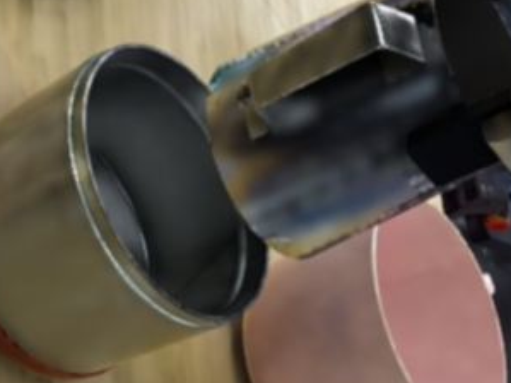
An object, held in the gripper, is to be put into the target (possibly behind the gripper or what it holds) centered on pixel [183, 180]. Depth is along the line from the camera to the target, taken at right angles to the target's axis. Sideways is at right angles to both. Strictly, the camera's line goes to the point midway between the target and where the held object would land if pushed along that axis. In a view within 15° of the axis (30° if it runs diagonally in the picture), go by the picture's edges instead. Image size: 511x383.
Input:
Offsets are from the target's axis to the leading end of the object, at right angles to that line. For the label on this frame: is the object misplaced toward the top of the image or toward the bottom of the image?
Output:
Bottom

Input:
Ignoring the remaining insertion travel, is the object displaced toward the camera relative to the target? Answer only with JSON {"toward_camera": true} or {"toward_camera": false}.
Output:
{"toward_camera": false}

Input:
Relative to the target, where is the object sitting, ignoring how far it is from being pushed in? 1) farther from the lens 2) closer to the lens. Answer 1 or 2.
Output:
1

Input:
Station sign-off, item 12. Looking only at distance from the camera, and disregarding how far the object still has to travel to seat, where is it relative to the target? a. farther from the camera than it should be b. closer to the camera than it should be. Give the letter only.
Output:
a
